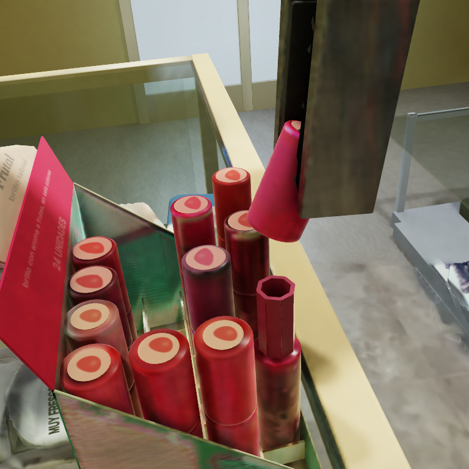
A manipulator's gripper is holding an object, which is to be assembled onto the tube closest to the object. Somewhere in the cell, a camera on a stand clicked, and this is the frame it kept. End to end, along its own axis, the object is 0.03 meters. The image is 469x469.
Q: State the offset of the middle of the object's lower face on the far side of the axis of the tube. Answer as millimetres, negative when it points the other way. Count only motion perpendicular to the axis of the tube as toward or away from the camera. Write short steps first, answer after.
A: Leading end at [273, 227], tube at [275, 287]
Gap along the axis ≈ 25.0 mm
Pushed straight on, it lands at [274, 292]
Its miss has a component of 5.3 px nearer to the camera
Scale that way ≈ 2.02 px/mm
Offset = 5.3 / 2.02 = 2.6 mm
Answer: -2.6
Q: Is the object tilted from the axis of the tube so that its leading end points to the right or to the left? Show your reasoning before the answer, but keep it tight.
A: Leading end at [273, 227]
10 mm back along its center line: [286, 197]
If it were straight, that would be at [272, 197]
The difference has a component of 13.9 px to the right
At about 3.56 px/mm, that's 13.9 / 3.56 = 3.9 mm
Its rear end leans asin(3.9 / 10) = 23° that way, so its leading end points to the left
Answer: Left
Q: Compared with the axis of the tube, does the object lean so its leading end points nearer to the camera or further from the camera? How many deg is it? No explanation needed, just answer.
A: 7° nearer
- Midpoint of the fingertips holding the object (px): [319, 187]
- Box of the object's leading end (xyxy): [245, 211, 300, 243]
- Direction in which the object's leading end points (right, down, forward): [-0.34, 0.83, 0.45]
